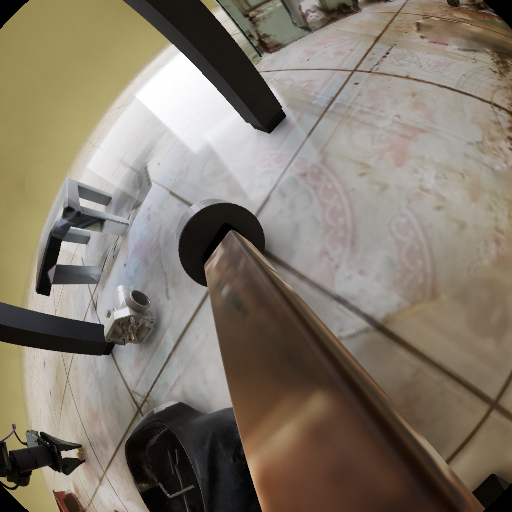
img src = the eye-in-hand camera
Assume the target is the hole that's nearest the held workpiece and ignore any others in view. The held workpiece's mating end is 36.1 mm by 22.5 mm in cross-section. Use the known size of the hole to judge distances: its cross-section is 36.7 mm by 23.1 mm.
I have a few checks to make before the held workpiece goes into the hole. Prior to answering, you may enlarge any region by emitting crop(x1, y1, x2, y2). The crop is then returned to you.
crop(140, 160, 370, 390)
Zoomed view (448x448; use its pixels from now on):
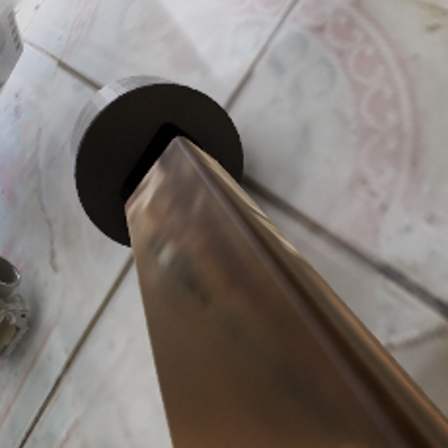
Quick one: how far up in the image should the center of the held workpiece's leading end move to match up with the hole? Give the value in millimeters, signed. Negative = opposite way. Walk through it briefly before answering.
Leading end at (172,186), hole at (163,171)
Gap along the axis ≈ 13.6 mm
Pushed straight in, it lands at (163,176)
Its miss has a component of 5.0 px down in the image
Scale that way ≈ 2.34 px/mm
Offset = 5.0 / 2.34 = 2.1 mm
=> 2.1
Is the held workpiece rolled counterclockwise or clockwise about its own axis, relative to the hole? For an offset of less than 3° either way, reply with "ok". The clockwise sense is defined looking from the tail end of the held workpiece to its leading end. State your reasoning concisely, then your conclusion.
Across its leading end, its midline runs from (144,223) to (200,149)
Matched to the hole, that would run from (146,224) to (199,148)
So it's rolled about 2° clockwise
=> ok
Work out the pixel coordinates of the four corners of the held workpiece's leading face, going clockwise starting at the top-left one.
(177,132), (222,165), (167,237), (121,208)
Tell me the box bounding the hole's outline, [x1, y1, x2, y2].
[115, 119, 209, 221]
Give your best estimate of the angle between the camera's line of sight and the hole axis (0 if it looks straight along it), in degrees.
21
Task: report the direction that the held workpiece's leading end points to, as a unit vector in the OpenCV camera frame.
[-0.25, -0.31, 0.92]
